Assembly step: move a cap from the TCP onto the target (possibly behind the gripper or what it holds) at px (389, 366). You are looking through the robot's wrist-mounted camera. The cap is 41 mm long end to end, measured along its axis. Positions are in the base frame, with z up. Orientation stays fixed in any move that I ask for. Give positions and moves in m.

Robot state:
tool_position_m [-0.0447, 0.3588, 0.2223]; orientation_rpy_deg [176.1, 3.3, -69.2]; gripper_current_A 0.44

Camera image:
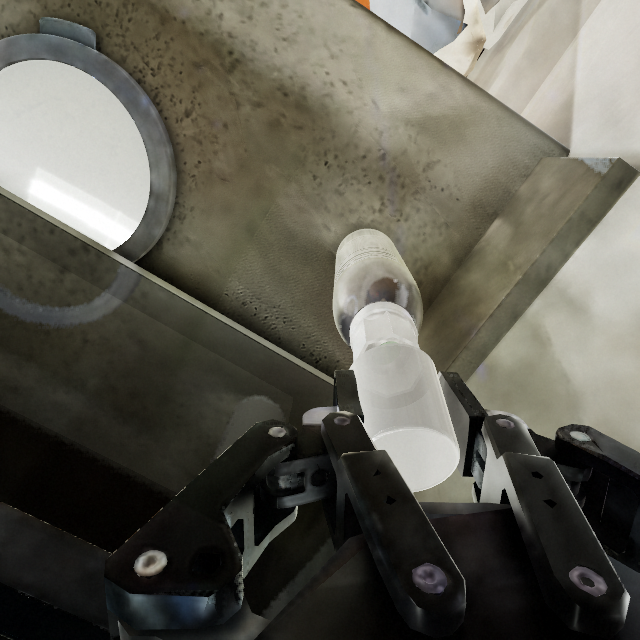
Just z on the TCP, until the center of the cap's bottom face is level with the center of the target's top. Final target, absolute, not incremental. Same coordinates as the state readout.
[-0.0447, 0.3588, 0.2145]
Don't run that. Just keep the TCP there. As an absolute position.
[-0.0447, 0.3588, 0.2223]
